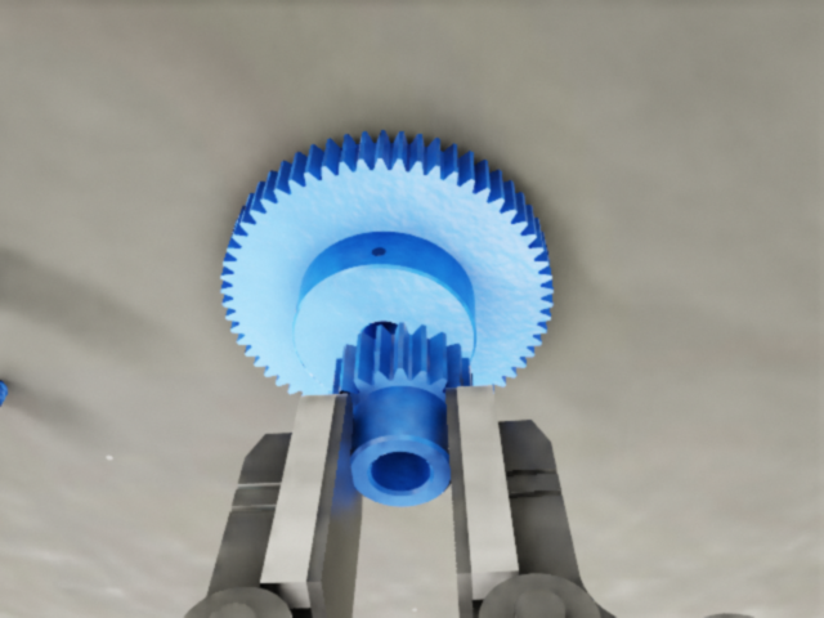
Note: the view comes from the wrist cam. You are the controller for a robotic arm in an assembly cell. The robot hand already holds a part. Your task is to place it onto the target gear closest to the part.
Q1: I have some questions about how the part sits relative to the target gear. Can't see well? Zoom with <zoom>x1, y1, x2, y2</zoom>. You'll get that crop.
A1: <zoom>220, 160, 620, 560</zoom>
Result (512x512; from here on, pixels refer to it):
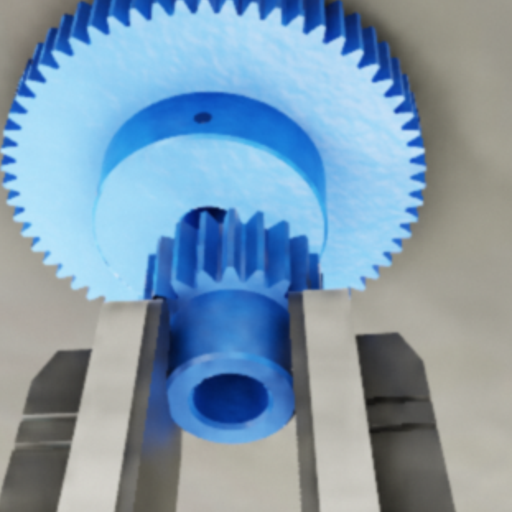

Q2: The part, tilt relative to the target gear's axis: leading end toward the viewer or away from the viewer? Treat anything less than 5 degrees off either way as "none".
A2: none

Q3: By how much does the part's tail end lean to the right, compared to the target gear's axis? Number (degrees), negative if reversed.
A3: 1

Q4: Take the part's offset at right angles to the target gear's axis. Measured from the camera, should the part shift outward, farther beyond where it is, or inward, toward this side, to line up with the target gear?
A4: Outward

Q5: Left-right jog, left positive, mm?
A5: 4 mm

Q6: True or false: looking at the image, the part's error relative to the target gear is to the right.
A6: True
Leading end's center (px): (234, 276)
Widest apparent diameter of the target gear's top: 236 px
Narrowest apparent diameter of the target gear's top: 180 px
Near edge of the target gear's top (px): (214, 135)
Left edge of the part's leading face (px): (145, 271)
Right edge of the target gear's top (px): (328, 239)
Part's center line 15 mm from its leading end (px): (231, 367)
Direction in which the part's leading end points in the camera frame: [0.01, -0.63, 0.78]
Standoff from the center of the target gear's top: 17 mm
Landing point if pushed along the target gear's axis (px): (238, 190)
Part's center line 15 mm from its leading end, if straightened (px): (229, 366)
